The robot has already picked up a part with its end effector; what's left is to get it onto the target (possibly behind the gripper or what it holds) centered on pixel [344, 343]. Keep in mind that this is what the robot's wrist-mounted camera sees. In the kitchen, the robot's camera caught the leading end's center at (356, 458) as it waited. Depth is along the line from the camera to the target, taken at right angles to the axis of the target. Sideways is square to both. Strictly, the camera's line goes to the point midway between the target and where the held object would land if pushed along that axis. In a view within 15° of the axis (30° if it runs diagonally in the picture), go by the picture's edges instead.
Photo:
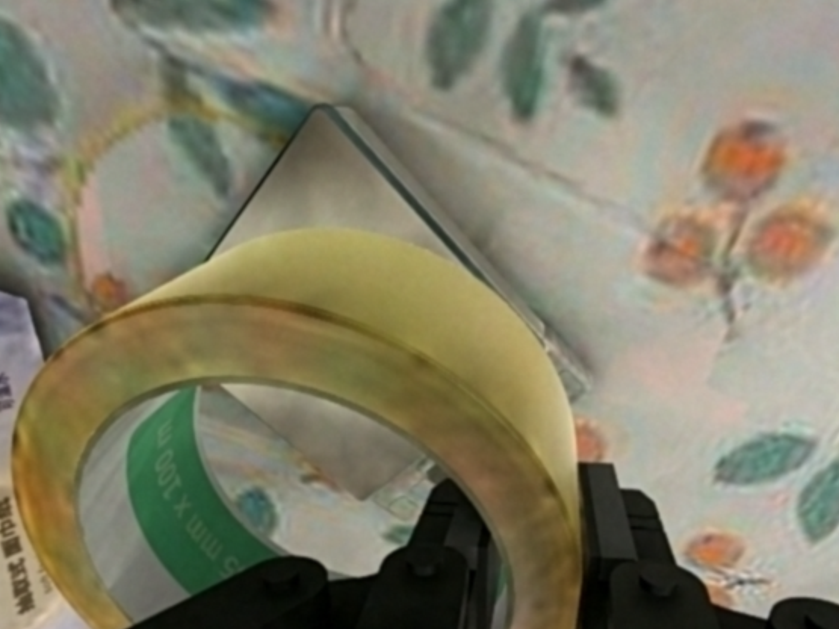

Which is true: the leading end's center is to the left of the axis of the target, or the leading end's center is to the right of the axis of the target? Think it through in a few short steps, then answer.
Leading end at (356, 458), target at (344, 343)
Gap along the axis ≈ 72.9 mm
Pushed straight on, it lands at (414, 341)
Its miss has a component of 58.8 px to the right
Scale that way ≈ 3.07 px/mm
Offset = 58.8 / 3.07 = 19.2 mm
Answer: Right
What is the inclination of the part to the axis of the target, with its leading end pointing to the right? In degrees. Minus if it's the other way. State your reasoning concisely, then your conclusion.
Leading end at (356, 458)
30 mm back along its center line: (314, 539)
If it were straight, that would be at (316, 541)
The difference has a component of 2.4 px to the left
At about 5.23 px/mm, that's 2.4 / 5.23 = 0.5 mm
Its rear end leans asin(0.5 / 30) = 1° that way, so its leading end points to the right
Answer: 1
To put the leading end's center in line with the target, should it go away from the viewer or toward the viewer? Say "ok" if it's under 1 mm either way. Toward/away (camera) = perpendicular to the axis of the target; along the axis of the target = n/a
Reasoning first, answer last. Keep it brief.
Leading end at (356, 458), target at (344, 343)
Gap along the axis ≈ 72.9 mm
Pushed straight on, it lands at (414, 341)
Its miss has a component of 40.7 px toward the viewer
Scale that way ≈ 2.72 px/mm
Offset = 40.7 / 2.72 = 15.0 mm
Answer: Away
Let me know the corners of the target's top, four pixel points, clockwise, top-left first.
(317, 95), (551, 355), (361, 506), (152, 332)
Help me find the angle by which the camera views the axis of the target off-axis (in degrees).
28°
